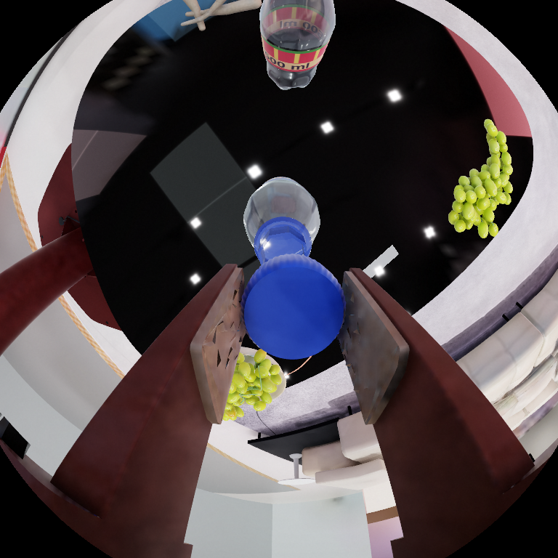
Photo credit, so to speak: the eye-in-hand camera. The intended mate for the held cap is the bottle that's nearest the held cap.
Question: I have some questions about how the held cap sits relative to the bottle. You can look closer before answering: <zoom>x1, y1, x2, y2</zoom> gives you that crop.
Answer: <zoom>220, 180, 390, 350</zoom>
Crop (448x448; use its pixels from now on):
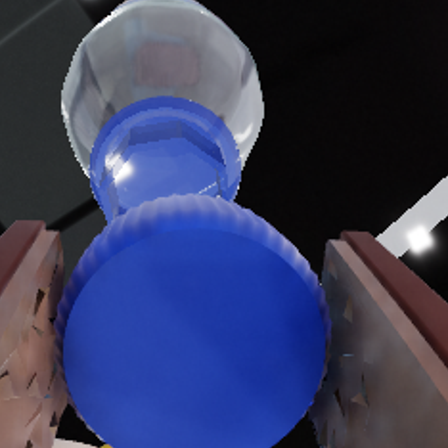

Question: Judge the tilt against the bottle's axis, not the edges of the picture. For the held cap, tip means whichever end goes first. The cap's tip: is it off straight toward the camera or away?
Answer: Away, by 15°.

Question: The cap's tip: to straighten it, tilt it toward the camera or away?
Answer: Toward, by 15°.

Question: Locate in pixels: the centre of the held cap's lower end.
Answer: [188, 312]

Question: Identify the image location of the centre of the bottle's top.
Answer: [166, 201]

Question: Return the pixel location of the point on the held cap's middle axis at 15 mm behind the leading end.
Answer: [195, 356]

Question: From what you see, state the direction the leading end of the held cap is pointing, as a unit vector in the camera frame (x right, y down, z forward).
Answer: [0.01, -0.22, 0.98]

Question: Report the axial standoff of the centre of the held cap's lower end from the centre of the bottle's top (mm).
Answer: 37.2 mm

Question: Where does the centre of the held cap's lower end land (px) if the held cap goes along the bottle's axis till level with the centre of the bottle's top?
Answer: [178, 201]
